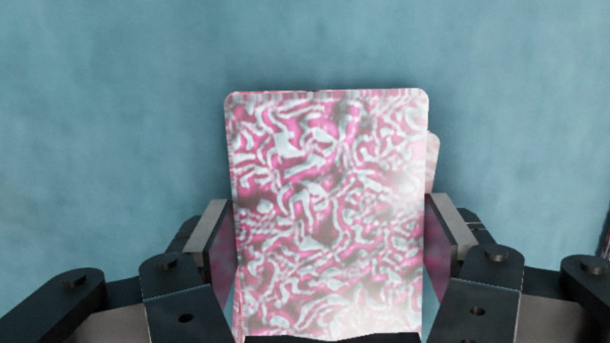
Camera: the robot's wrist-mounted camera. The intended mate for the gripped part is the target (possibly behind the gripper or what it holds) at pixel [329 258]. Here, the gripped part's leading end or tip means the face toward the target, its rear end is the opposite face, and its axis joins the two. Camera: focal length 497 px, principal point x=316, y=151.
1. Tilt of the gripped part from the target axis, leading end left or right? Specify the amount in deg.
1° right

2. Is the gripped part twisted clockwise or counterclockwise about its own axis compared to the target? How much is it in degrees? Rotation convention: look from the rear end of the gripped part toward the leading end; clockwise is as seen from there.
7° counterclockwise

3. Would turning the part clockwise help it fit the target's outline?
Yes.

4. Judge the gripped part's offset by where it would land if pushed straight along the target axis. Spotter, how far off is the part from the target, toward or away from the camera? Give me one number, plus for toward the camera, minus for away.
+10.5 mm

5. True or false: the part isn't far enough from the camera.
True
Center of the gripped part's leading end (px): x=328, y=233
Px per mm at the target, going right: 3.1
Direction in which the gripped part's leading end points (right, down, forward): [0.01, -0.28, 0.96]
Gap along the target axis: 3.0 mm
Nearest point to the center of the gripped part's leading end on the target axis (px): x=329, y=263
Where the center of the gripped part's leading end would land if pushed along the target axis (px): x=328, y=229
